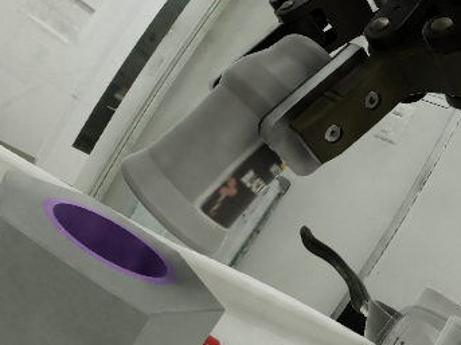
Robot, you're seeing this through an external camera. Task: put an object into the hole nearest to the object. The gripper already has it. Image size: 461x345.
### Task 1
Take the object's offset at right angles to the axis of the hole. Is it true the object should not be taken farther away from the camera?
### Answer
No

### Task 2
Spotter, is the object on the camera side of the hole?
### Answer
Yes

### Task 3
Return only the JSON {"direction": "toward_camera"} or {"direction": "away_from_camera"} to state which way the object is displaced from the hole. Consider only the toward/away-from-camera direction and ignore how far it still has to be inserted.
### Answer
{"direction": "toward_camera"}

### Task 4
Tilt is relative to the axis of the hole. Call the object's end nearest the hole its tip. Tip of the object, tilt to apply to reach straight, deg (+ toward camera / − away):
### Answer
5°

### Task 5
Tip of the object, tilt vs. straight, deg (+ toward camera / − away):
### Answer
-5°

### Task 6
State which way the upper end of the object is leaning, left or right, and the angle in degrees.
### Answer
Right, 13 degrees

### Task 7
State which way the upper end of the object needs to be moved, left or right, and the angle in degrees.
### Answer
Left, 13 degrees

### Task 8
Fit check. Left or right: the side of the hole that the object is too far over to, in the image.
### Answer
Right
